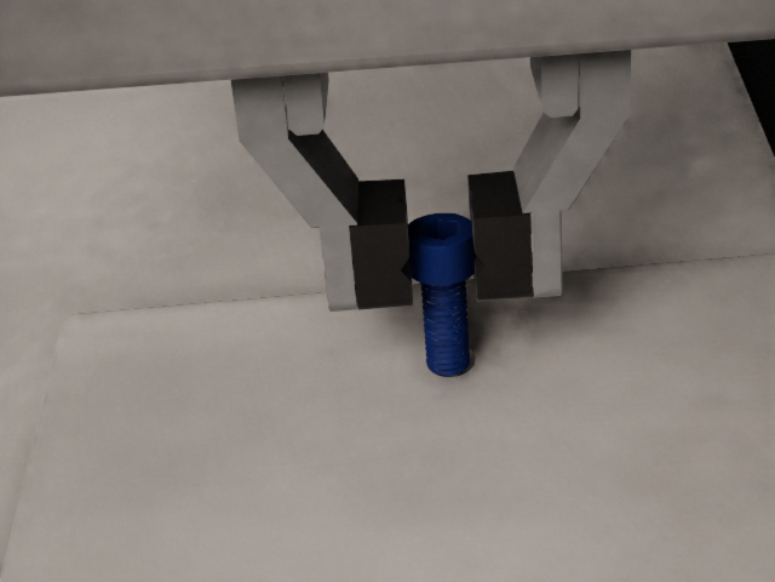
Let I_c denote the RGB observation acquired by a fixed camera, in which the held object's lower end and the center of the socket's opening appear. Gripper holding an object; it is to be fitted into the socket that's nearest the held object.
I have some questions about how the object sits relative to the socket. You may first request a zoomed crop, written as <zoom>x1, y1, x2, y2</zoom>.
<zoom>360, 240, 590, 470</zoom>
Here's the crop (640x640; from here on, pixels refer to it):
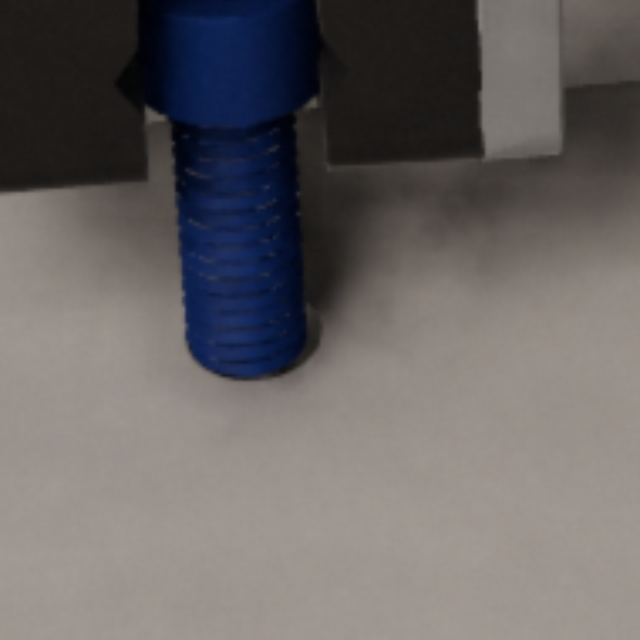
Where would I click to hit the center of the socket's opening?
[253, 332]
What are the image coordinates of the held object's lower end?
[246, 341]
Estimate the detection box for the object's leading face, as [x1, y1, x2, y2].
[186, 307, 307, 376]
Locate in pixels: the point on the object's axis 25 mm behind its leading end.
[225, 8]
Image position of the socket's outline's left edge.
[186, 338]
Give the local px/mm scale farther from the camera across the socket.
10.3
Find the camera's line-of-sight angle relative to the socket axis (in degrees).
47°
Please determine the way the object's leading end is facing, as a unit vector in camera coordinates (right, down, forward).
[0.07, 0.85, 0.51]
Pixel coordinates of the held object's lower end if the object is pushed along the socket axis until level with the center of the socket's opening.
[248, 358]
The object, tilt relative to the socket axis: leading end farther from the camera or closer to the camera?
Closer
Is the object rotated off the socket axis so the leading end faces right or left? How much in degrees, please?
Left, 1°
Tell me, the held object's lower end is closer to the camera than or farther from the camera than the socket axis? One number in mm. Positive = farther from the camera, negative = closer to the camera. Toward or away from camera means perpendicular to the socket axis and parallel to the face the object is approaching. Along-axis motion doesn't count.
-2.5
